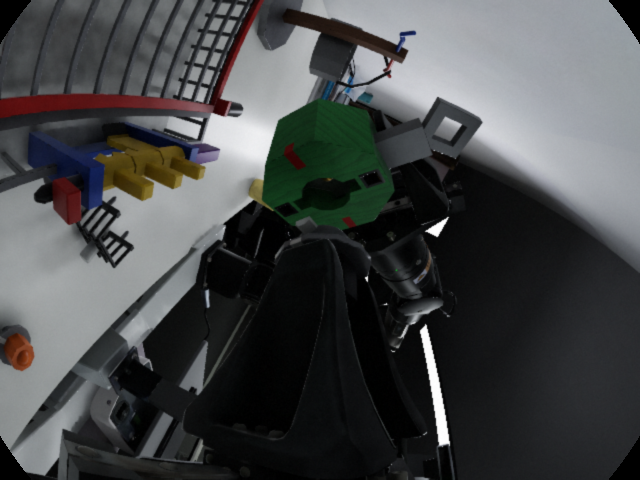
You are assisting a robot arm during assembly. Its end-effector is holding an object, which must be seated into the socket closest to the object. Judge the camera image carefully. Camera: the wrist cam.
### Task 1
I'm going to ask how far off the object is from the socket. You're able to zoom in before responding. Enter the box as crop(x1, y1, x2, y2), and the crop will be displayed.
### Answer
crop(250, 140, 390, 280)
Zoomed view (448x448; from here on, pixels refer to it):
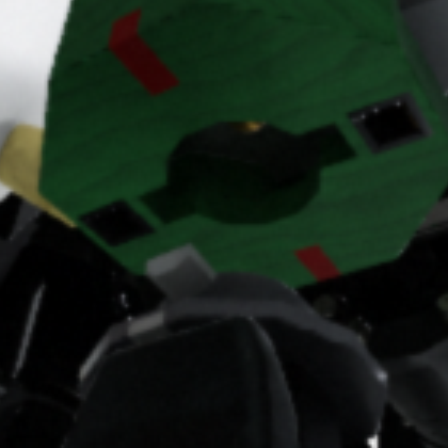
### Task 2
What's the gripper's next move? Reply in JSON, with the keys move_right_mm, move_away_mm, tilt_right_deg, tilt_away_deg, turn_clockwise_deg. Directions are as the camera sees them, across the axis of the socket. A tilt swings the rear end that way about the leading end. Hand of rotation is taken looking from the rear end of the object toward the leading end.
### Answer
{"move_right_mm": 0.2, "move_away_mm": -0.3, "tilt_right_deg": 0, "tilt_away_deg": 8, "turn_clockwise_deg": 0}
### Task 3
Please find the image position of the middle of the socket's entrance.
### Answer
[244, 176]
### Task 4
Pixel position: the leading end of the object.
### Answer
[236, 320]
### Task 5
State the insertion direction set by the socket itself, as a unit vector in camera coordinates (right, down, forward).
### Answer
[0.05, -0.85, 0.52]
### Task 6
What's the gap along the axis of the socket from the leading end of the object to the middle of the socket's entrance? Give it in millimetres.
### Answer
27.3 mm
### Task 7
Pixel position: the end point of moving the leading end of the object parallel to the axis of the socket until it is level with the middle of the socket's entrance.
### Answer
[242, 177]
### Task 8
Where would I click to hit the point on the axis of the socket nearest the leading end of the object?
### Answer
[237, 319]
